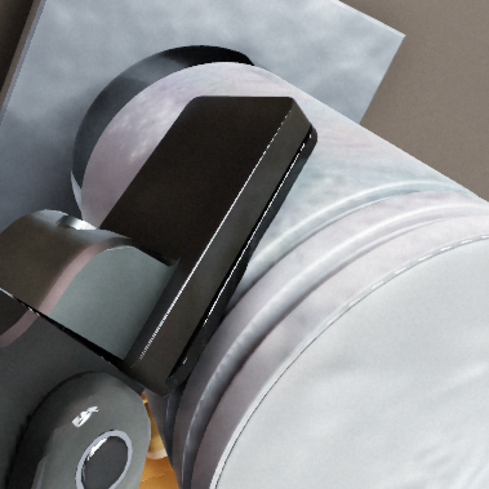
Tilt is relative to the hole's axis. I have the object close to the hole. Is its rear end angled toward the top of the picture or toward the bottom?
Bottom
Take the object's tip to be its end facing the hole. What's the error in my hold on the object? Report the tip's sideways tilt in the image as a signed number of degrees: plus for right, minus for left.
-5.2°
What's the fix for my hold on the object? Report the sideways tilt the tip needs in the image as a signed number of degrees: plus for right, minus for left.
5.2°
